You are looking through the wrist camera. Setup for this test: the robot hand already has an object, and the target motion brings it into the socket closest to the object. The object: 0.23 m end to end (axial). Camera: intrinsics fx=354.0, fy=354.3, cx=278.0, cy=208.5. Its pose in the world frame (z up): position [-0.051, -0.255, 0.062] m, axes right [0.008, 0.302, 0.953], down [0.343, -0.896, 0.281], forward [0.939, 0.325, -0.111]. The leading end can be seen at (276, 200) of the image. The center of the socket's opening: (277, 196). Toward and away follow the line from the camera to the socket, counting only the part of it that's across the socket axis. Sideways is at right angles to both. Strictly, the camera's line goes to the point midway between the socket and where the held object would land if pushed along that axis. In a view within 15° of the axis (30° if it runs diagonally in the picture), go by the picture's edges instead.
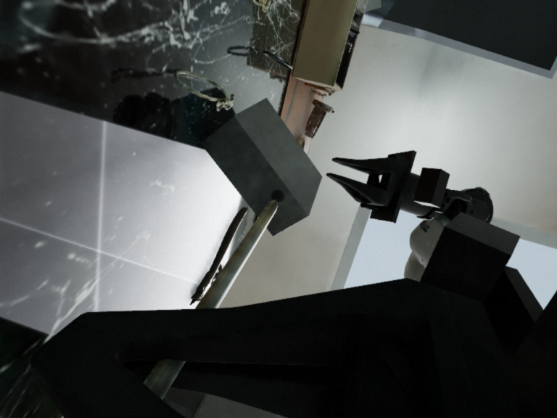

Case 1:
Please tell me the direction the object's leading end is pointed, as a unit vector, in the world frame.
[0.72, 0.69, -0.01]
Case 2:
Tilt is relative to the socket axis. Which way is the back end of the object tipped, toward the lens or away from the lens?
Toward the lens
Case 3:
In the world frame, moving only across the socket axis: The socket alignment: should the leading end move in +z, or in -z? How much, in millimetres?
0 mm
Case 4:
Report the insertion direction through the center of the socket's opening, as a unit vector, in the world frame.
[0.69, 0.73, 0.00]
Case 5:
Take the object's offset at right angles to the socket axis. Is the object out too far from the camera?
Yes
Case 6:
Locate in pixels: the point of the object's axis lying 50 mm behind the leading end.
(244, 252)
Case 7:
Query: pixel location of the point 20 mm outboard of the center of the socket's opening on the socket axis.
(267, 214)
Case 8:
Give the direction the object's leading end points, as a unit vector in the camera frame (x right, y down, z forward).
[0.21, -0.37, 0.90]
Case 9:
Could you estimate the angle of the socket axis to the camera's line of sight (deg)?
26°
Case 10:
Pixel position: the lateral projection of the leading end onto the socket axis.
(277, 197)
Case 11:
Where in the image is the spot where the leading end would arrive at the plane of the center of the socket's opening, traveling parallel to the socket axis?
(276, 199)
